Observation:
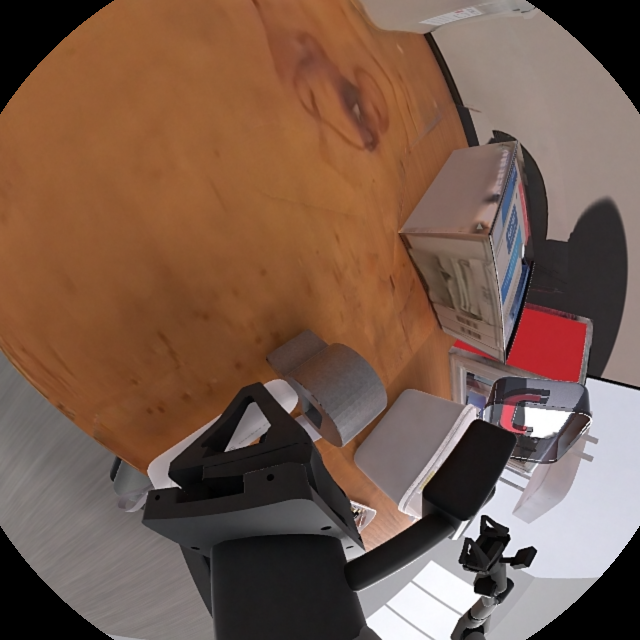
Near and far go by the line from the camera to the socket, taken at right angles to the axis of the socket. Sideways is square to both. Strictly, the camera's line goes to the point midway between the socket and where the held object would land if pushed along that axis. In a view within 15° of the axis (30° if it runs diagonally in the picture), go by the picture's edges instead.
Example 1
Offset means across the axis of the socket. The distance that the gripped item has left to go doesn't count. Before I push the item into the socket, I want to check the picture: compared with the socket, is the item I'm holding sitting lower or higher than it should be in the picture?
higher
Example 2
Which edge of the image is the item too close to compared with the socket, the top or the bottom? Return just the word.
top
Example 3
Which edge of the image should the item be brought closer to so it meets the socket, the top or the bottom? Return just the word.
bottom
